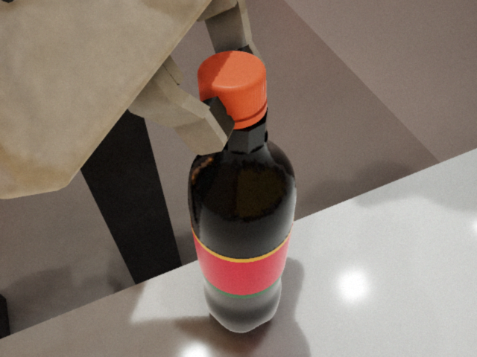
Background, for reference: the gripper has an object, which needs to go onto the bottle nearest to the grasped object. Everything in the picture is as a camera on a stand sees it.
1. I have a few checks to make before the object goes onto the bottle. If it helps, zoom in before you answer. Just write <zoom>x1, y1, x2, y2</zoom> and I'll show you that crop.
<zoom>180, 30, 300, 150</zoom>
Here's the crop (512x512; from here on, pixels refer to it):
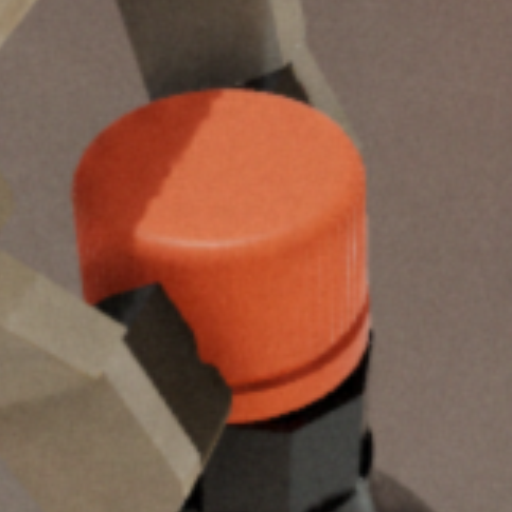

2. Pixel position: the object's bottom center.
(227, 330)

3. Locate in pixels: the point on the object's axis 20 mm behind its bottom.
(217, 176)

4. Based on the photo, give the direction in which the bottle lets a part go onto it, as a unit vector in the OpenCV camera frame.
[0.01, 0.61, 0.79]

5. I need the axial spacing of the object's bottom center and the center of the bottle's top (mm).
2 mm

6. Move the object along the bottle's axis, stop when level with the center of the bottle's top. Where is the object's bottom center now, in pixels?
(228, 342)

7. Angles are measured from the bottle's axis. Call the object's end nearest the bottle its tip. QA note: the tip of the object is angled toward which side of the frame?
Right

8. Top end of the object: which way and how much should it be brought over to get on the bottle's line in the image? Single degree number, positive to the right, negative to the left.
2°

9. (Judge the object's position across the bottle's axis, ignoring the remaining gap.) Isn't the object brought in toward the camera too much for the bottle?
No

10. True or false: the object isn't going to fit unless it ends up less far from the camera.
True

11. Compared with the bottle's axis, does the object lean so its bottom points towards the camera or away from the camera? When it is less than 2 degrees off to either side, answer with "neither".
towards

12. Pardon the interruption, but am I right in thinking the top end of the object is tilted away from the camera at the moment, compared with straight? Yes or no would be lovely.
Yes
